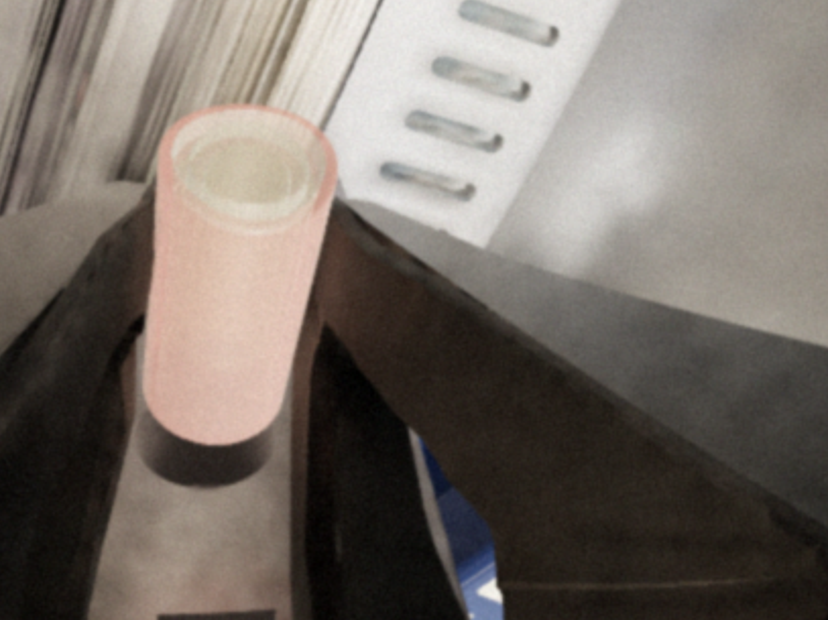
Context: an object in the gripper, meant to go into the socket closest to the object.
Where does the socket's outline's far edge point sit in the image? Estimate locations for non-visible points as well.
(204,386)
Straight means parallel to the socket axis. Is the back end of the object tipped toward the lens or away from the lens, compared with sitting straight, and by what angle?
Toward the lens, 13°
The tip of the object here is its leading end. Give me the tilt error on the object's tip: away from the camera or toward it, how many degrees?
Away from the camera, 13°
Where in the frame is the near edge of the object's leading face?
(213,445)
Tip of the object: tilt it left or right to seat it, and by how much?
Right by 5°
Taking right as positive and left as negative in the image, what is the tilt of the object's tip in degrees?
-5°
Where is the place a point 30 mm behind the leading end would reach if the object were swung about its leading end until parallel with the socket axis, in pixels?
(210,153)
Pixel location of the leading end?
(213,385)
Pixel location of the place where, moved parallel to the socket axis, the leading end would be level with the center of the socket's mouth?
(214,474)
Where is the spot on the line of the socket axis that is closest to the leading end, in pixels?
(203,345)
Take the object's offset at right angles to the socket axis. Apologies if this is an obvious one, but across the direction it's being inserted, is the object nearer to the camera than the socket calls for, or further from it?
nearer
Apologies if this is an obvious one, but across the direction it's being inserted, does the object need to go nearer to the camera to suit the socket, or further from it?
further
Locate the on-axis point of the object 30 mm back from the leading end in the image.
(243,202)
